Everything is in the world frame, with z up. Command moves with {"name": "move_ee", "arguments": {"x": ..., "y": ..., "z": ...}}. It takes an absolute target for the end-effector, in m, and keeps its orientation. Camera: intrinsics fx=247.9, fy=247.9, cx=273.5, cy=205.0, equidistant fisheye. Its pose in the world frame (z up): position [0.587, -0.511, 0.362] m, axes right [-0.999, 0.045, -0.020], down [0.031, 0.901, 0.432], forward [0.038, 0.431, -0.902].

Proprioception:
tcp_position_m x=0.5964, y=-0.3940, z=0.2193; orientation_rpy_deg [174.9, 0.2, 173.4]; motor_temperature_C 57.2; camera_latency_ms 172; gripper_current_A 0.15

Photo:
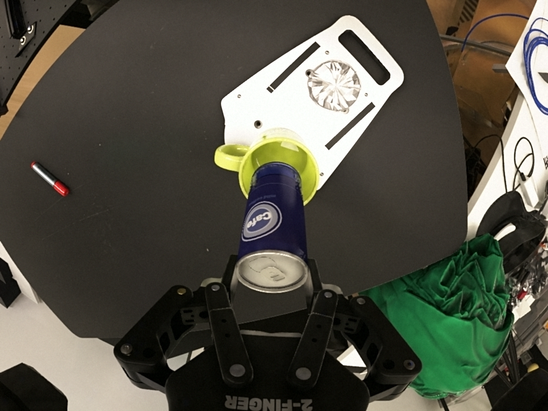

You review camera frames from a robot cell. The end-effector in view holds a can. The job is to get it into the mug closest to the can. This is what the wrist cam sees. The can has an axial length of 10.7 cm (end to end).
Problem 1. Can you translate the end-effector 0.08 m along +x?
{"name": "move_ee", "arguments": {"x": 0.6764, "y": -0.3940, "z": 0.2193}}

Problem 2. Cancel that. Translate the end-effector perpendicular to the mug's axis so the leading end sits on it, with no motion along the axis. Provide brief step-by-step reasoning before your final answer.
Now at x=0.5964, y=-0.3940, z=0.2193
Move by x=-0.0028, y=0.0000, z=0.0000
x: 0.5964 - 0.0028 = 0.5936
y: -0.3940 + 0.0000 = -0.3940
z: 0.2193 + 0.0000 = 0.2193
Answer: {"name": "move_ee", "arguments": {"x": 0.5936, "y": -0.3940, "z": 0.2193}}
